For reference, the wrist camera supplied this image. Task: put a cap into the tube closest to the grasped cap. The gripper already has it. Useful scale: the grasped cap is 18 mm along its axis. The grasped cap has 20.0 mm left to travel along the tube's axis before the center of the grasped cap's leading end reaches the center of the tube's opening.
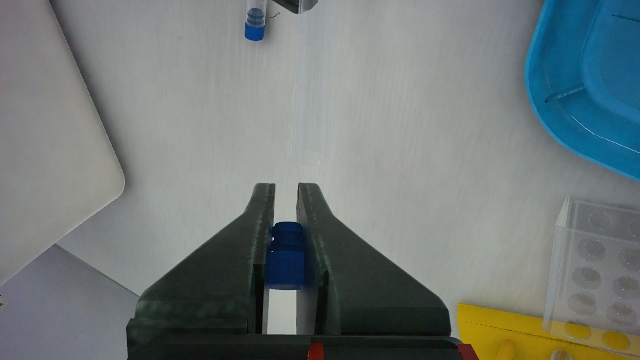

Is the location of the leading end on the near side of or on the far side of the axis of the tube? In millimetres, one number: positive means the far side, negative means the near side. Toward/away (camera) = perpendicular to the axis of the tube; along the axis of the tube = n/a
3

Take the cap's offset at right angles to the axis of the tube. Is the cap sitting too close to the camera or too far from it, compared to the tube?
Too far

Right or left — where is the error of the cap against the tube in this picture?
Left

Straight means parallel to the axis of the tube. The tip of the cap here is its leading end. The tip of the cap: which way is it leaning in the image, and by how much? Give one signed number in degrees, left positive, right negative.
2°

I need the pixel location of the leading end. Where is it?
[288, 224]

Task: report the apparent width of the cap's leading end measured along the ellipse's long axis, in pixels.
35 px

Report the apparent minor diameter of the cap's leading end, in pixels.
9 px

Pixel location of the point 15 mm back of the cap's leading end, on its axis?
[287, 276]

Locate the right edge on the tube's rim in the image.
[328, 159]

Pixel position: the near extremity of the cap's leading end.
[288, 220]

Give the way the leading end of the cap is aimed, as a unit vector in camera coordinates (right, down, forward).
[0.00, -0.94, 0.34]

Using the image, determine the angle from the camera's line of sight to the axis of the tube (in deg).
66 deg

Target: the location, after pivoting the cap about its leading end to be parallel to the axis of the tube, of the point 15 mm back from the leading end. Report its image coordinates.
[285, 276]

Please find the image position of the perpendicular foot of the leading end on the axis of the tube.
[308, 222]

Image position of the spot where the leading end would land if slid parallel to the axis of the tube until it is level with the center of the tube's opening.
[291, 161]
